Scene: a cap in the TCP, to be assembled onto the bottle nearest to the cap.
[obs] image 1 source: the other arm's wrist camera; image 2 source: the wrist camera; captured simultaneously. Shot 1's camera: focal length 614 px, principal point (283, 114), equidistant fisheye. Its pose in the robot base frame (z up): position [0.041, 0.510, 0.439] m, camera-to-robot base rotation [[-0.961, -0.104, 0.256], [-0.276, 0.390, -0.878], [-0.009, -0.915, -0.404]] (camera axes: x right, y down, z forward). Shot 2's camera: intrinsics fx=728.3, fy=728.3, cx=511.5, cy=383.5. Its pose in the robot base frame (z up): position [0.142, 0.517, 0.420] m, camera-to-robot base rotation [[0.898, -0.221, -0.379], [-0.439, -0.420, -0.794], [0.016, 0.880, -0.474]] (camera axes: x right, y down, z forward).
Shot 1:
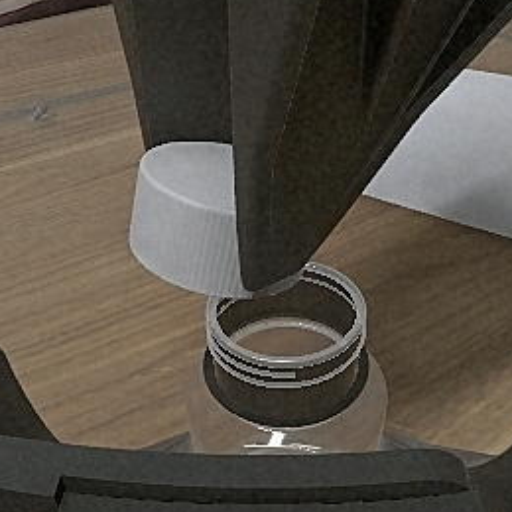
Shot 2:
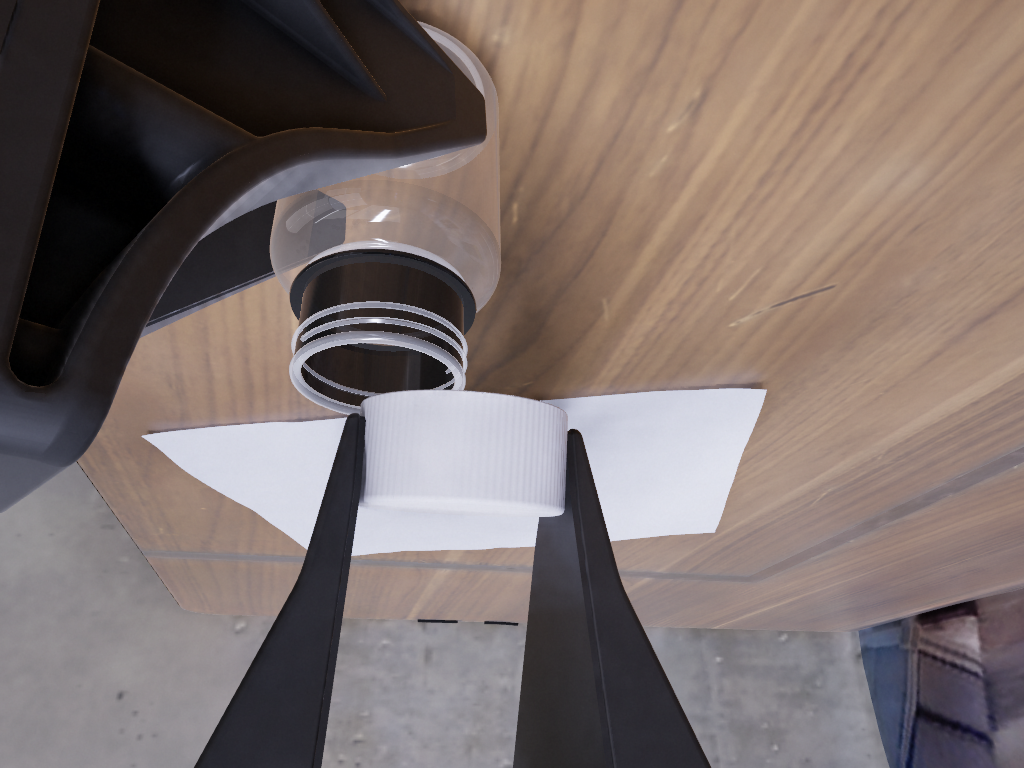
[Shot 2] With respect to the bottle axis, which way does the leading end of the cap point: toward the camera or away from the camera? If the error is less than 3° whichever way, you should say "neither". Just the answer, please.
toward

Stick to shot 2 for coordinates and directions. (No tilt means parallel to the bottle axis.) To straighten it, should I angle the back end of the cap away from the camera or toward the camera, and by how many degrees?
Toward the camera, 16 degrees

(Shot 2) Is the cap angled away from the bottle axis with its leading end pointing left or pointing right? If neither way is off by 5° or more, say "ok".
ok

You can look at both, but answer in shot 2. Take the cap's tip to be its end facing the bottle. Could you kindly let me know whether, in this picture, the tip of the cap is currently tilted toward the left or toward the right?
The tip is tilted toward the right.

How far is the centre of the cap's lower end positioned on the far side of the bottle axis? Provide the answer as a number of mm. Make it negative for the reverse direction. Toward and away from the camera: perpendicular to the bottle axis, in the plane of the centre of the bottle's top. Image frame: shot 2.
-6

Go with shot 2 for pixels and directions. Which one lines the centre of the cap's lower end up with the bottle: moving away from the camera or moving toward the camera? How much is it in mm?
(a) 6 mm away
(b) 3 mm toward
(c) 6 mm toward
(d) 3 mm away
a
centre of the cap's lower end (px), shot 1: (215, 254)
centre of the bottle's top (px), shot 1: (286, 304)
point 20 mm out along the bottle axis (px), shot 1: (285, 224)
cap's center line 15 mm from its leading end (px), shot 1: (228, 189)
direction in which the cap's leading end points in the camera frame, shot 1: [-0.21, 0.94, 0.25]
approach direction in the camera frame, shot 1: [0.01, 0.91, 0.40]
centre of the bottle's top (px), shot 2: (378, 384)
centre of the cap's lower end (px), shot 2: (461, 407)
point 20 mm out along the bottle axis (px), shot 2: (370, 484)
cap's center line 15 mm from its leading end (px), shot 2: (456, 491)
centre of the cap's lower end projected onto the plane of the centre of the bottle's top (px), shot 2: (462, 373)
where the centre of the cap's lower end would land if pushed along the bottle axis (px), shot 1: (218, 280)

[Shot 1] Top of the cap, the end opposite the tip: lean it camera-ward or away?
Camera-ward

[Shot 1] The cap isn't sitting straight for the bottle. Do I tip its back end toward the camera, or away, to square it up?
Toward
